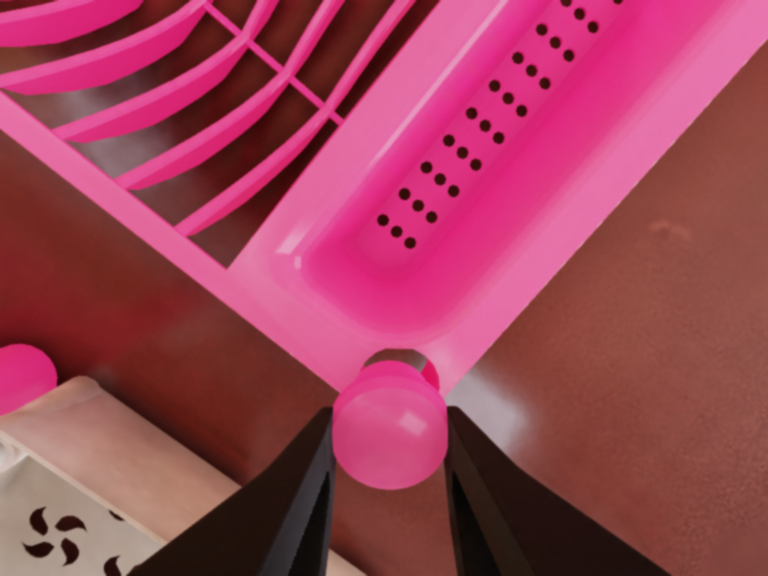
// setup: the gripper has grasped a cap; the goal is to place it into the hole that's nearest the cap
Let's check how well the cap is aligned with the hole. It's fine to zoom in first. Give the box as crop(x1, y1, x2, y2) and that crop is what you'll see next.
crop(270, 310, 450, 490)
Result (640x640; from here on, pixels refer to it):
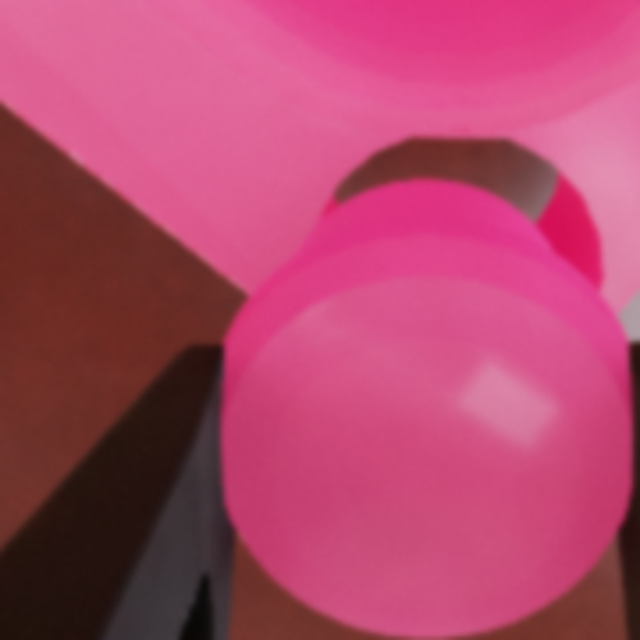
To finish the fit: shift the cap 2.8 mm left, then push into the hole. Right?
Not yet. That move goes the wrong way. Tilt the cap's tail end 6.0 degrees closer to the camera, pivoting on its leading end. Shift the cap 2.8 mm right. Then push it straight in.
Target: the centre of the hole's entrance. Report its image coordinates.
x=456, y=268
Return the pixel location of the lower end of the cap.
x=425, y=311
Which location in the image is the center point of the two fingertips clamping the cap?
x=425, y=414
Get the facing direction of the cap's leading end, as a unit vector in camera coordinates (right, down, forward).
[0.01, -0.27, 0.96]
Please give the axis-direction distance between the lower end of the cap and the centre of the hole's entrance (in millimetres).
8.7 mm
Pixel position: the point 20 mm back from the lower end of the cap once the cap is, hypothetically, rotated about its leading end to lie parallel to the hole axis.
x=433, y=433
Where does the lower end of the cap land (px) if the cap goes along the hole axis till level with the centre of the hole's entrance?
x=422, y=269
